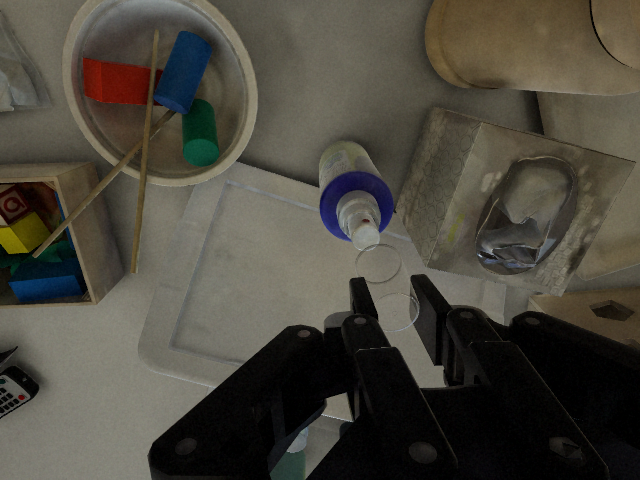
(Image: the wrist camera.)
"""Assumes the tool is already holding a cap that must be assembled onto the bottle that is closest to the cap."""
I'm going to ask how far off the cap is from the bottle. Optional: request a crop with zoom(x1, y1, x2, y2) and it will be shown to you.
zoom(290, 170, 450, 330)
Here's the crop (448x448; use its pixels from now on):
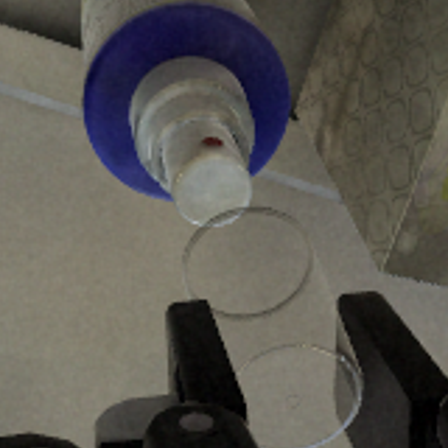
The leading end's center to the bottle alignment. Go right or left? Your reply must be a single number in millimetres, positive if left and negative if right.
2.2
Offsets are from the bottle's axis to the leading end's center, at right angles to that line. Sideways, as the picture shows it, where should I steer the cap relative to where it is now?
Further left
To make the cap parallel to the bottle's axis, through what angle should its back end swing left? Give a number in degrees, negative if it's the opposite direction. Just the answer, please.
0
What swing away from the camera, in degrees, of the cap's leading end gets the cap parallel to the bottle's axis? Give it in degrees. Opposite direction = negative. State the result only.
6
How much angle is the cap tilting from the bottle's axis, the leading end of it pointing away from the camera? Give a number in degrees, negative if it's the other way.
-6
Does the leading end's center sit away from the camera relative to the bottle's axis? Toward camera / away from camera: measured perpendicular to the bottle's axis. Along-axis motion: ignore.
Yes
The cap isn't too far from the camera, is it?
Yes, it is.
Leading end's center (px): [247, 264]
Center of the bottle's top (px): [212, 192]
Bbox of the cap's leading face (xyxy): [181, 206, 313, 318]
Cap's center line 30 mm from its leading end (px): [282, 371]
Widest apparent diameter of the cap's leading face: 134 px
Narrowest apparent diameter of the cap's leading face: 110 px
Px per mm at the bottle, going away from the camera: 4.6
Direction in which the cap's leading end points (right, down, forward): [-0.04, -0.48, 0.88]
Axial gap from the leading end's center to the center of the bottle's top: 29.6 mm
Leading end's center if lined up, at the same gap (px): [232, 258]
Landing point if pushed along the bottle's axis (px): [226, 197]
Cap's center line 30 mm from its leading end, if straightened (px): [276, 355]
